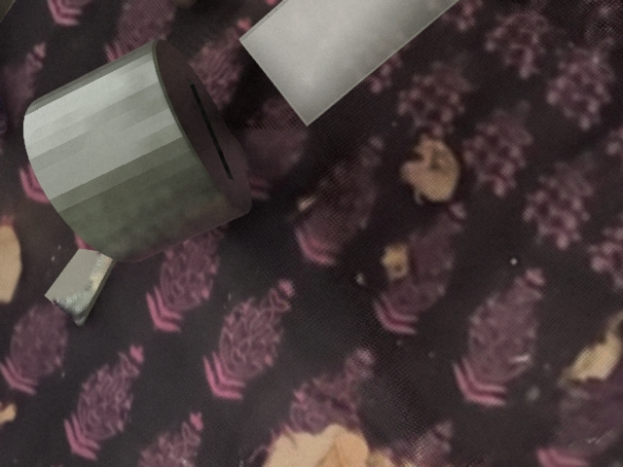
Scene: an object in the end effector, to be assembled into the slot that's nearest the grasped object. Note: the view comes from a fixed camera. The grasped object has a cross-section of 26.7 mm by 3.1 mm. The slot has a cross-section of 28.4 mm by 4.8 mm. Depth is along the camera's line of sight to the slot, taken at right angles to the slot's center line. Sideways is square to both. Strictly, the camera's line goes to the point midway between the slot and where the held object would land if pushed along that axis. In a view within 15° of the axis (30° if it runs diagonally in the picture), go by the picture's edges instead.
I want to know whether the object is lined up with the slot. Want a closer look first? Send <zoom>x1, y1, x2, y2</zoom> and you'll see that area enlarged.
<zoom>150, 0, 450, 300</zoom>
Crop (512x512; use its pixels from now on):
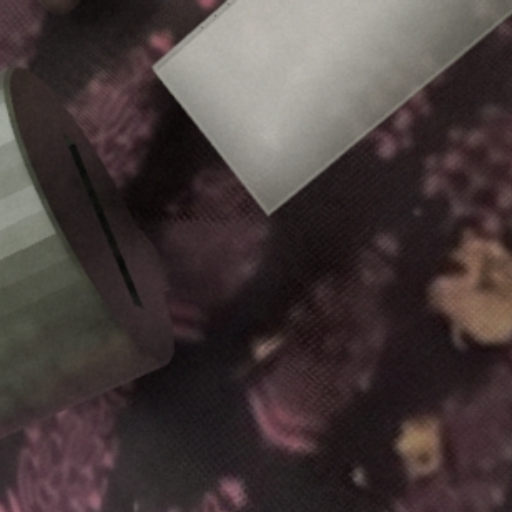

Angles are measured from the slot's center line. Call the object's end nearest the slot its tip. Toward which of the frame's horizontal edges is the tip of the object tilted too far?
Toward the bottom edge

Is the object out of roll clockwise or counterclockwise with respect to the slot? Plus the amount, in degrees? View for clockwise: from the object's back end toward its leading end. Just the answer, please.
13 deg counterclockwise

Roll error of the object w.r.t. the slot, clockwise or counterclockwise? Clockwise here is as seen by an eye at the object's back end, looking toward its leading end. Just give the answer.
Counterclockwise
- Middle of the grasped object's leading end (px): (211, 144)
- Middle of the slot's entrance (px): (103, 221)
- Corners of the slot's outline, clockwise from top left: (62, 131), (74, 143), (144, 309), (134, 304)
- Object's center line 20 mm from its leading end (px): (317, 54)
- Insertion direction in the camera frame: [-0.91, 0.39, 0.10]

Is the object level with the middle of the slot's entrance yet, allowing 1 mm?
No
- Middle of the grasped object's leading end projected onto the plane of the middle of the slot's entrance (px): (94, 200)
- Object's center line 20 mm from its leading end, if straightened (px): (335, 85)
